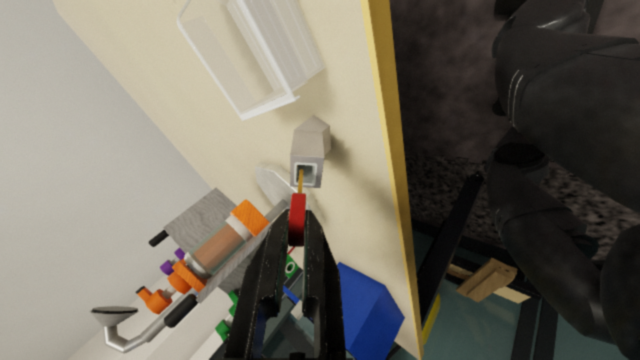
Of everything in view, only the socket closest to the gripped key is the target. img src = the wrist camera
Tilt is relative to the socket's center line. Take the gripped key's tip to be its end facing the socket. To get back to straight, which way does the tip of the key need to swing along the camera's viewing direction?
Away from the camera
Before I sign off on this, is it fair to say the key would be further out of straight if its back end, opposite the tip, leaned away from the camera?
Yes
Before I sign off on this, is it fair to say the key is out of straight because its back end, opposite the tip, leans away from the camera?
Yes
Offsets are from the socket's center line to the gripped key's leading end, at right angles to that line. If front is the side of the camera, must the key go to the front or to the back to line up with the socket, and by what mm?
To the back, 2 mm.
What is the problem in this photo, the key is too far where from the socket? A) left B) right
A
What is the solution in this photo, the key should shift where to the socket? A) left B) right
B
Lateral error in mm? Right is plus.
-3 mm
